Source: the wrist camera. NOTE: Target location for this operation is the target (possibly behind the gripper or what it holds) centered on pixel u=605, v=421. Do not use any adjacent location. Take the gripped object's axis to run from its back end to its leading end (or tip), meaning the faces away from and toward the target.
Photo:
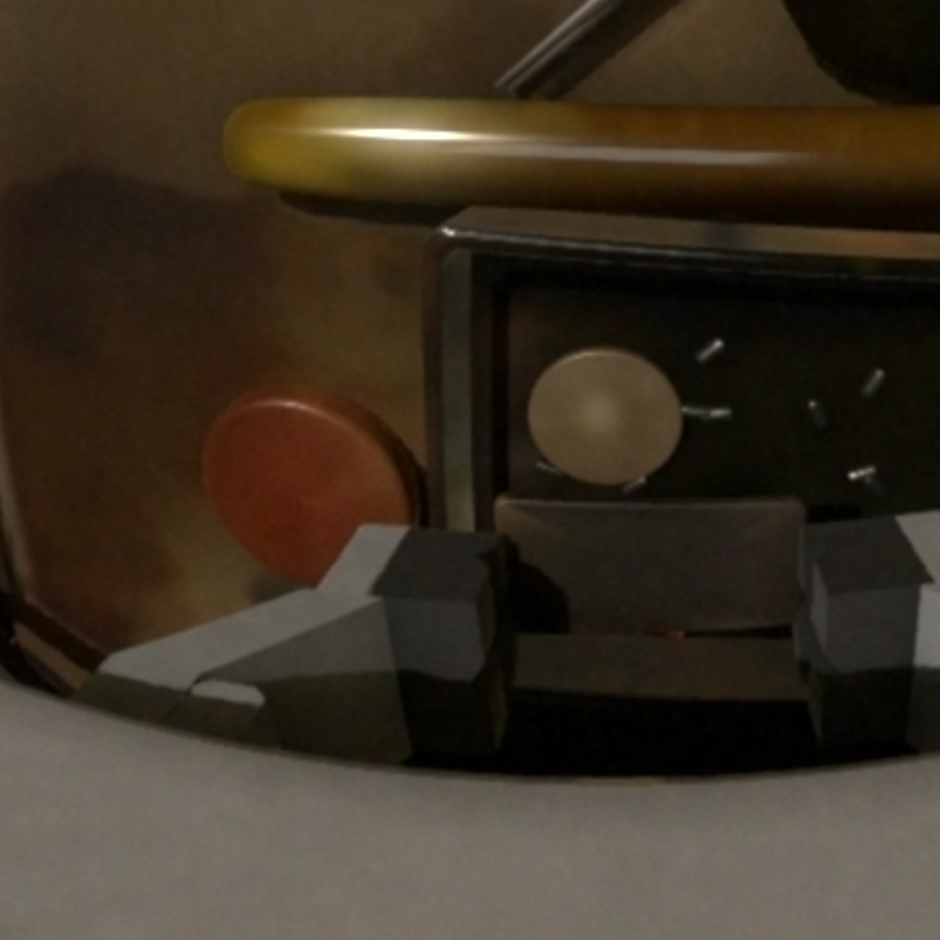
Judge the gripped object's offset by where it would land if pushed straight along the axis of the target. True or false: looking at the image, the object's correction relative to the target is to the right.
False
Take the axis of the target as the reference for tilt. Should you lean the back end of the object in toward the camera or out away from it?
away
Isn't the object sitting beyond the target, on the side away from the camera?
Yes
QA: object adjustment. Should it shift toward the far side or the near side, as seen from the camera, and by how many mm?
Near side, 1.5 mm
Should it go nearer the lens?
Yes
